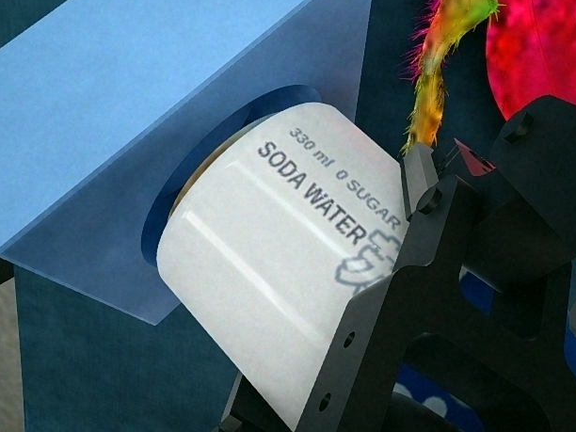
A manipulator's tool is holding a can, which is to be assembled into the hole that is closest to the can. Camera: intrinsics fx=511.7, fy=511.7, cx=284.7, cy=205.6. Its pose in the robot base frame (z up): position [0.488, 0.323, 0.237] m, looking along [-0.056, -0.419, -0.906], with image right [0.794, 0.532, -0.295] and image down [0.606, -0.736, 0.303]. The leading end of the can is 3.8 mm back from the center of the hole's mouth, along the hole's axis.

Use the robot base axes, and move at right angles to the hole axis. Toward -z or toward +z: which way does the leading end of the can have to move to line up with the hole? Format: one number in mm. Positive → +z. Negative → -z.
-9.4
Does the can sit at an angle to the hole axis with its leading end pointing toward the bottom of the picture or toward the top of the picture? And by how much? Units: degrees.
up, 1 deg
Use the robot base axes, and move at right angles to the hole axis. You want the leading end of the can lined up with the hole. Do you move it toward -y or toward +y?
-y
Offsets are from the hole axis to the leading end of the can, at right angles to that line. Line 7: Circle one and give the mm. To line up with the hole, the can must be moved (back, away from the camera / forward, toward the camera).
Back, away from the camera, 11.0 mm
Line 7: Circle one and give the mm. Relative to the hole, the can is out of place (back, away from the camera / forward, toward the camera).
Forward, toward the camera, 11.0 mm
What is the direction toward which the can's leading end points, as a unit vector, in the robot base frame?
[-0.96, 0.01, -0.27]
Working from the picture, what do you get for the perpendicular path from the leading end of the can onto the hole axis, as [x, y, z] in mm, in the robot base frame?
[2.5, -5.1, -9.4]
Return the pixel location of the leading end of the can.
(238, 181)
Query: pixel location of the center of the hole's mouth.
(239, 183)
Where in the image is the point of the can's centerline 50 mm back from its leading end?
(366, 311)
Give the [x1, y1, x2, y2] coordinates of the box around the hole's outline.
[141, 84, 322, 268]
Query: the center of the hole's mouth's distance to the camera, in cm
15.7 cm
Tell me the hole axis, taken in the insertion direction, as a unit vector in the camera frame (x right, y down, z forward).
[-0.69, -0.66, 0.29]
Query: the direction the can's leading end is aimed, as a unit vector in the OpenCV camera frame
[-0.68, -0.67, 0.29]
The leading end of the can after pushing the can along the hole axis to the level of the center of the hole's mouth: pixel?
(229, 172)
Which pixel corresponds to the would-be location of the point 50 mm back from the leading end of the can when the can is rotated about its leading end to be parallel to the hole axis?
(368, 309)
